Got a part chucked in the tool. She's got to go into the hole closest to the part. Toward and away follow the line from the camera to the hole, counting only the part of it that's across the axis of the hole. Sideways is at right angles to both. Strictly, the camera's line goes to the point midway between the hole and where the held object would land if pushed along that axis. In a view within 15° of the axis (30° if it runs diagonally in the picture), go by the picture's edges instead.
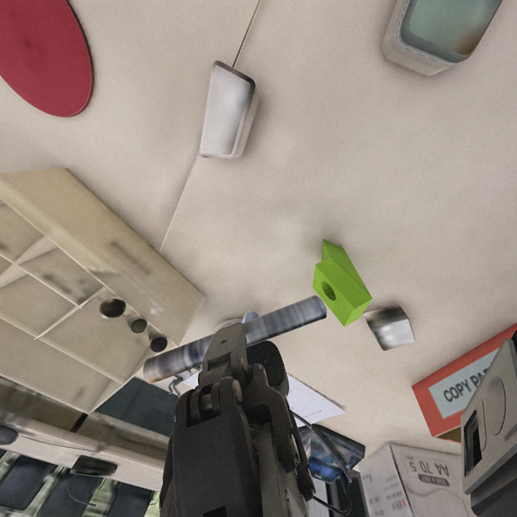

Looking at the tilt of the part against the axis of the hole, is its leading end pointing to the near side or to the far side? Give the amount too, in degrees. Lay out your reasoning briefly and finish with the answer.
If it were straight, the part would be seen about 71° from end-on
It's seen about 75° from end-on
Its tail end leans 75 - 71 = 4° to the far side, so its leading end points to the near side
=> Near side, 4°

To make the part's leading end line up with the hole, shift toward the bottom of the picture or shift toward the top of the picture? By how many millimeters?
Up, 7.8 mm

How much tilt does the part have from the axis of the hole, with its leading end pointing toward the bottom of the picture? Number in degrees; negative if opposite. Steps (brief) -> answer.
Leading end at [322, 305]
50 mm back along its center line: [263, 327]
If it were straight, that would be at [266, 336]
The difference has a component of 9.1 px toward the top of the picture
At about 1.39 px/mm, that's 9.1 / 1.39 = 6.5 mm
Its tail end leans asin(6.5 / 50) = 7° that way, so its leading end points toward the bottom of the picture
=> +7
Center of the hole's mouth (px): [328, 290]
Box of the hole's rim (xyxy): [321, 281, 335, 301]
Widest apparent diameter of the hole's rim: 23 px
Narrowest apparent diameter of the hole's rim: 9 px
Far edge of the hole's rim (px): [324, 293]
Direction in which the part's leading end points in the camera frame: [0.94, -0.34, 0.04]
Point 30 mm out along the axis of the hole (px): [299, 306]
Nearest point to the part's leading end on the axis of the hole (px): [311, 299]
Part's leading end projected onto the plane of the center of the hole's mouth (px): [340, 295]
